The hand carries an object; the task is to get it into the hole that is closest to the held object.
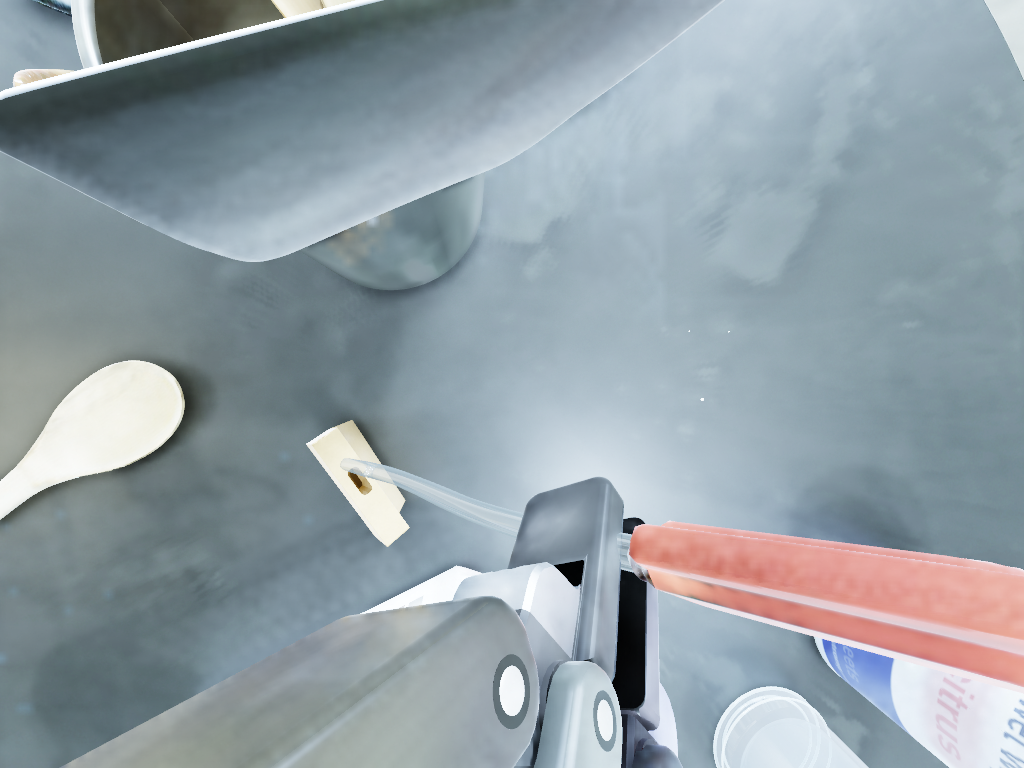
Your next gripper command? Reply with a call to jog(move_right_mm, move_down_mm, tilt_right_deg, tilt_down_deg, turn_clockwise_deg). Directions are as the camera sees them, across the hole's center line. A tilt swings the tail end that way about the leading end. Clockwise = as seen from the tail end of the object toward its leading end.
jog(7.0, 8.8, -8, -1, 33)
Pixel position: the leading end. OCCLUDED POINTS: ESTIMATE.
(354, 467)
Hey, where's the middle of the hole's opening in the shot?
(360, 480)
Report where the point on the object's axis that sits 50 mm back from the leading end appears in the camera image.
(394, 475)
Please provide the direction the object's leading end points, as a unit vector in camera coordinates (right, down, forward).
[-0.62, 0.08, 0.78]
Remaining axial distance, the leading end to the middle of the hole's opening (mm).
Can't tell exactly when looking along the axis: about 0 to 26 mm. A side view would help.
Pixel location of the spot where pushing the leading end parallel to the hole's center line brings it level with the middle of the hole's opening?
(347, 465)
